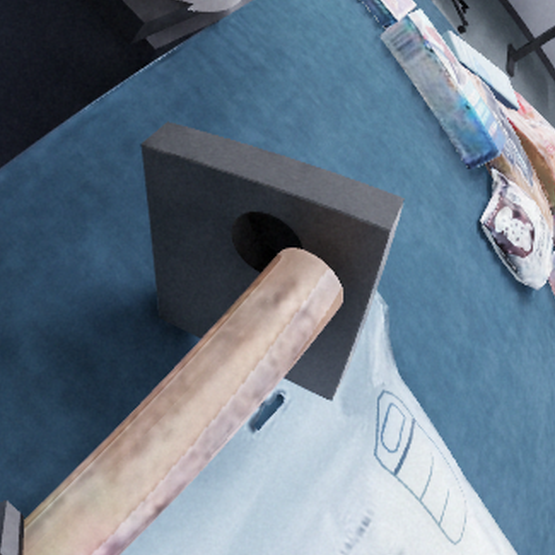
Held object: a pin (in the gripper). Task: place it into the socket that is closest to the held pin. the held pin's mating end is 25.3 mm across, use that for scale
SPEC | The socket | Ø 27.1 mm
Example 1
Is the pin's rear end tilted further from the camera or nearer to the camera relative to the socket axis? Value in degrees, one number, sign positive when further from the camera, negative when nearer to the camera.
+15
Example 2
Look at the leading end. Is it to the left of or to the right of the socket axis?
right
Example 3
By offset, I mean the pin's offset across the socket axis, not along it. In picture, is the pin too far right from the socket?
Yes
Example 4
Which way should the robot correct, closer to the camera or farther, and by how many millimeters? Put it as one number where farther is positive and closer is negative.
+8 mm
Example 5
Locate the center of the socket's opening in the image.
(266, 245)
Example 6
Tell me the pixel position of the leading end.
(313, 274)
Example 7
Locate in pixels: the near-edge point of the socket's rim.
(281, 220)
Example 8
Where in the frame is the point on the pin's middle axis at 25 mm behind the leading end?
(265, 332)
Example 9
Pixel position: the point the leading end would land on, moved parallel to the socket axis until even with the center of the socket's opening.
(320, 262)
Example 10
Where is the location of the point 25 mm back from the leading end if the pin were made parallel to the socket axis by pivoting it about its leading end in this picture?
(279, 329)
